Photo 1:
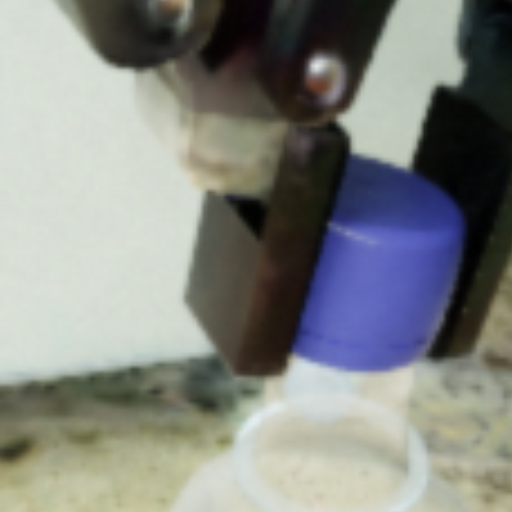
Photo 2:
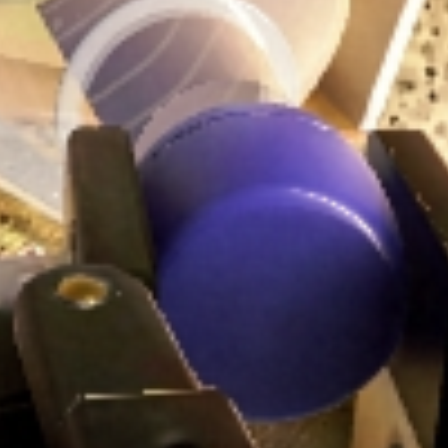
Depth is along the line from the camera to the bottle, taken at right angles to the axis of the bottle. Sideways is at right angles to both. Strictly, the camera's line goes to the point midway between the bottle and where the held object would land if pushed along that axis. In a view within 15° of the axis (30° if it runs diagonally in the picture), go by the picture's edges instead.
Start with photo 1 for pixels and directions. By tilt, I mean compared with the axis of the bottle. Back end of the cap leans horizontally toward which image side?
Right
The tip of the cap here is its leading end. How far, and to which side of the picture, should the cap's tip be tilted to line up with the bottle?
8° to the right
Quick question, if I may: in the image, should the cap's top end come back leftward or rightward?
It should come back 8° leftward.
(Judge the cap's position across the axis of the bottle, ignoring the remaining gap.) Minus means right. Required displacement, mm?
-1.3 mm
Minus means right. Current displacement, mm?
1.3 mm
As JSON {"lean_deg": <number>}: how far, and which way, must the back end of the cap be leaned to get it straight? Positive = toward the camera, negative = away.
{"lean_deg": 6}
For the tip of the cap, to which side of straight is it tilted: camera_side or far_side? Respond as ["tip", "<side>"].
["tip", "camera_side"]
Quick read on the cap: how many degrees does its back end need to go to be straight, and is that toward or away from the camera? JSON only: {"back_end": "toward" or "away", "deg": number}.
{"back_end": "toward", "deg": 6}
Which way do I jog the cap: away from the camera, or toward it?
toward
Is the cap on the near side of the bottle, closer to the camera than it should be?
No
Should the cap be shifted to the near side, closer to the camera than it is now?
Yes
